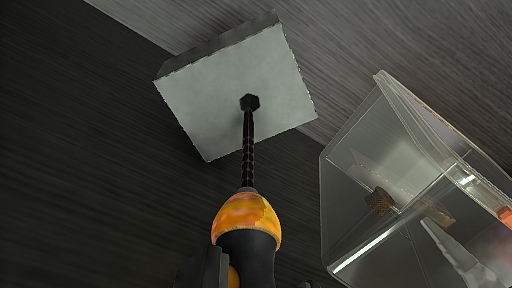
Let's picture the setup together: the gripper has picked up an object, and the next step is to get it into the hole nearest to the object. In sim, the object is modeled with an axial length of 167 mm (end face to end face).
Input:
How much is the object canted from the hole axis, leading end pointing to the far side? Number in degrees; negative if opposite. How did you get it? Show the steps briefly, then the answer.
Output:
Leading end at [248, 107]
50 mm back along its center line: [247, 180]
If it were straight, that would be at [250, 161]
The difference has a component of 21.3 px to the far side
At about 1.92 px/mm, that's 21.3 / 1.92 = 11.1 mm
Its tail end leans asin(11.1 / 50) = 13° that way, so its leading end points to the near side
Answer: -13

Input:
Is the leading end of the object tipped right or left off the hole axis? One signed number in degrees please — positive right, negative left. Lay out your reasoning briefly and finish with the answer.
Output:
Leading end at [248, 107]
50 mm back along its center line: [247, 180]
If it were straight, that would be at [250, 161]
The difference has a component of 3.6 px left
At about 2.38 px/mm, that's 3.6 / 2.38 = 1.5 mm
Its tail end leans asin(1.5 / 50) = 2° that way, so its leading end points right
Answer: 2

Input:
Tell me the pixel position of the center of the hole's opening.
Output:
[249, 103]

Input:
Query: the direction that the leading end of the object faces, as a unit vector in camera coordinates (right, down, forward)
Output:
[0.00, -0.70, 0.71]

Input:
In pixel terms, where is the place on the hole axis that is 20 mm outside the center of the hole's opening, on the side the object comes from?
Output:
[250, 120]

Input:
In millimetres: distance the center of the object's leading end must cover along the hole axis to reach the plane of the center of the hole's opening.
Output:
2.1 mm

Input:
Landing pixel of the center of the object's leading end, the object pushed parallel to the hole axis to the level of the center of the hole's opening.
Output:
[248, 106]
